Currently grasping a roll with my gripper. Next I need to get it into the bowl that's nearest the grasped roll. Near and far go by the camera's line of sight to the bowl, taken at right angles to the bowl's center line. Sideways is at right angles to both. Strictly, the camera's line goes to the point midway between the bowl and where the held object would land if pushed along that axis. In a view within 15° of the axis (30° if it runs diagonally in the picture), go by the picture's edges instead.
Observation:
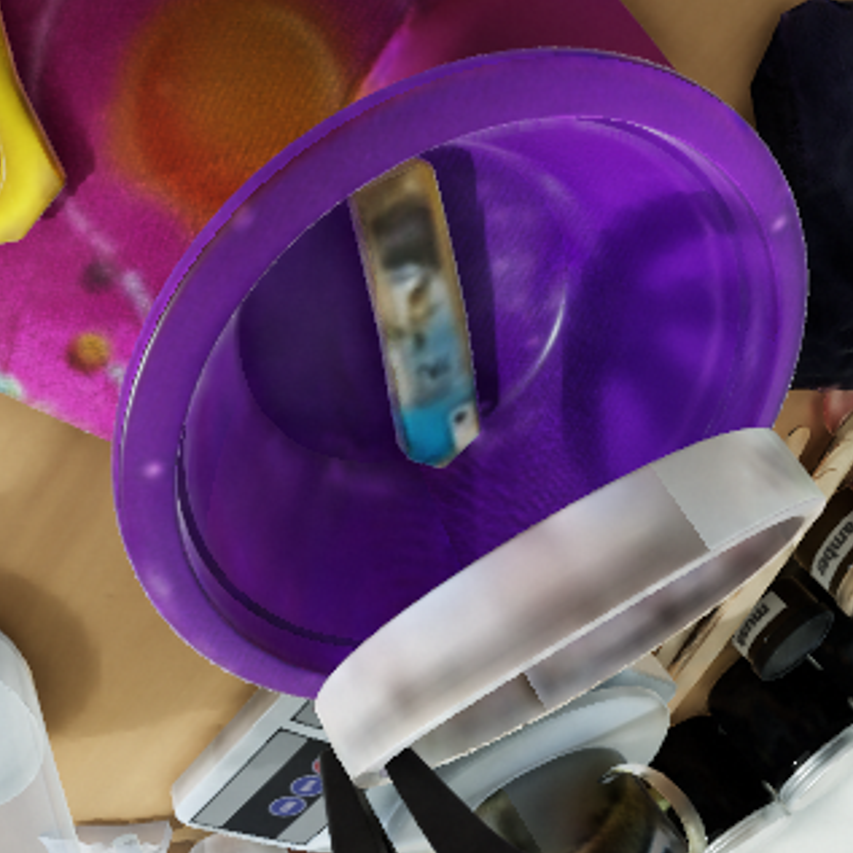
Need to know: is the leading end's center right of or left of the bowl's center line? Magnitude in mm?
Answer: Left, 10.3 mm
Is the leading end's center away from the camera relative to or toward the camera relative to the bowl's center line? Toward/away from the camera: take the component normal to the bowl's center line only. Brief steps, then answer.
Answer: Leading end at (561, 594), bowl at (523, 456)
Gap along the axis ≈ 30.1 mm
Pushed straight in, it lands at (487, 492)
Its miss has a component of 6.9 px away from the camera
Scale that way ≈ 3.23 px/mm
Offset = 6.9 / 3.23 = 2.1 mm
Final answer: Away
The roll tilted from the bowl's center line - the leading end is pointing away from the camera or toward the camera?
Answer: Toward
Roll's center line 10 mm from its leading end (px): (590, 641)
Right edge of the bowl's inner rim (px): (774, 258)
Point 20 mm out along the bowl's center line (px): (574, 519)
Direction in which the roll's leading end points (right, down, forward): [-0.48, -0.73, 0.48]
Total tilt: 21°
